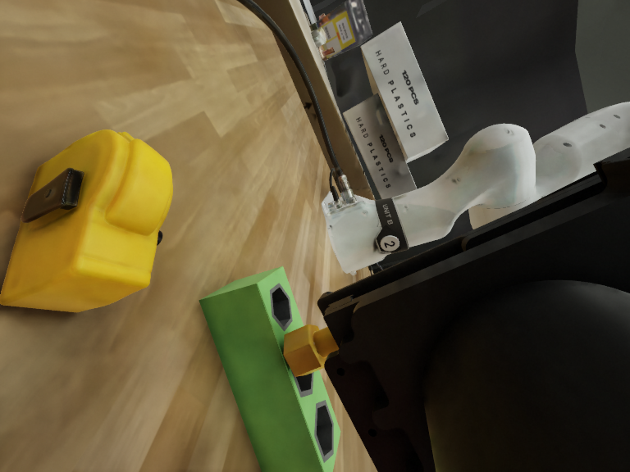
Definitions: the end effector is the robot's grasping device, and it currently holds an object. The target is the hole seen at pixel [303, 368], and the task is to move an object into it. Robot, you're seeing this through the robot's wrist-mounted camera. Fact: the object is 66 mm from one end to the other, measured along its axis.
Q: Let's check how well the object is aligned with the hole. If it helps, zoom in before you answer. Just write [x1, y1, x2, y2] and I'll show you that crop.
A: [220, 310, 360, 450]
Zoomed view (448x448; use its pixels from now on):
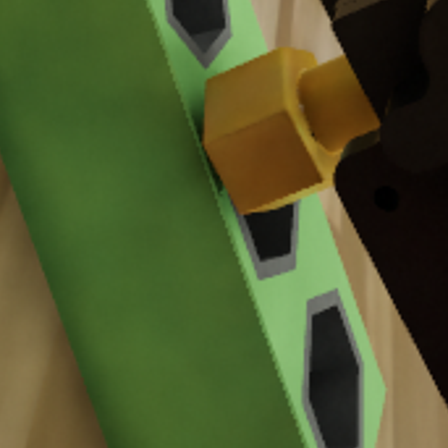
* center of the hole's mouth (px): [267, 187]
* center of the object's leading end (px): [238, 144]
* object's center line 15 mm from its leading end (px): [304, 117]
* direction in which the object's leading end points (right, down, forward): [-0.86, 0.45, 0.23]
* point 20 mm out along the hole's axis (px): [354, 171]
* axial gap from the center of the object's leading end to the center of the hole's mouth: 4.3 mm
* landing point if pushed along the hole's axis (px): [219, 148]
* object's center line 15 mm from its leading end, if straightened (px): [308, 130]
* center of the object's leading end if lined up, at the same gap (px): [285, 183]
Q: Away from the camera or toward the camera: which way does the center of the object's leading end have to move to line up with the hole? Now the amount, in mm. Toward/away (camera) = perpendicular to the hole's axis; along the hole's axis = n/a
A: away, 19.8 mm
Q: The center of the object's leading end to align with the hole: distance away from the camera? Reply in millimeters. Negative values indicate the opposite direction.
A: 19.8
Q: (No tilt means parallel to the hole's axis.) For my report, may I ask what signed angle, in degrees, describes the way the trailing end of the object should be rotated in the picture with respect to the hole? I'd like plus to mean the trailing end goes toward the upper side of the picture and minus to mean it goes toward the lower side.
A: -9°
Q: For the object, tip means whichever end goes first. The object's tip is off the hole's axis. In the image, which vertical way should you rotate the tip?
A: Up
